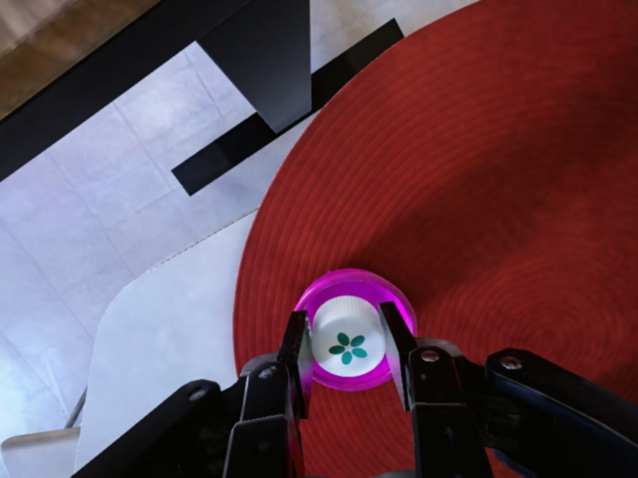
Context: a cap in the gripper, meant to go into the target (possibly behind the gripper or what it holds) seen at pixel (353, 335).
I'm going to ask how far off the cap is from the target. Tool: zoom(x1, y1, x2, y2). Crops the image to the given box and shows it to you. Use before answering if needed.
zoom(200, 170, 440, 410)
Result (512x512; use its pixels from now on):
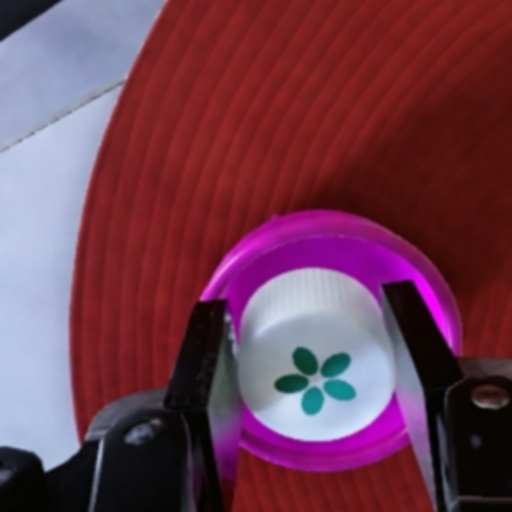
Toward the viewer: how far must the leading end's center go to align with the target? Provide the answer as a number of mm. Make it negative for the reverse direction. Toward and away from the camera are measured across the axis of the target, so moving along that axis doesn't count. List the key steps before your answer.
Leading end at [311, 329], target at [327, 353]
Gap along the axis ≈ 4.8 mm
Pushed straight in, it lands at [309, 318]
Its miss has a component of 38.2 px toward the viewer
Scale that way ≈ 4.27 px/mm
Offset = 38.2 / 4.27 = 8.9 mm
Final answer: -8.9
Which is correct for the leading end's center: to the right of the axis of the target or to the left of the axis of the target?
Left
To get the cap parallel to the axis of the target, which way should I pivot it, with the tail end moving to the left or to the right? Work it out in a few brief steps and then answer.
Leading end at [311, 329]
10 mm back along its center line: [314, 359]
If it were straight, that would be at [317, 354]
The difference has a component of 3.9 px to the left
At about 5.21 px/mm, that's 3.9 / 5.21 = 0.7 mm
Its tail end leans asin(0.7 / 10) = 4° that way, so its leading end points to the right
Final answer: Right
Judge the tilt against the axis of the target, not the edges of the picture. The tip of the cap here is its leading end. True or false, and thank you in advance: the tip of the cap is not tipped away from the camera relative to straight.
True
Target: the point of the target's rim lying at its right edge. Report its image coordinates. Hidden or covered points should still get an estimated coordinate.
[449, 325]
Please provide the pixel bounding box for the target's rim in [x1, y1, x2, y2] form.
[204, 236, 450, 462]
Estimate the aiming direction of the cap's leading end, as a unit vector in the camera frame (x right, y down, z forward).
[0.03, -0.33, 0.94]
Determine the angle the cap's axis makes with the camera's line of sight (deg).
35°
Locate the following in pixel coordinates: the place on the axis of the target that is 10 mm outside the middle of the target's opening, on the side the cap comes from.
[333, 379]
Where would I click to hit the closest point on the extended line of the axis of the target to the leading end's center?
[330, 365]
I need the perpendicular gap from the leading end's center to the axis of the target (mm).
9.2 mm
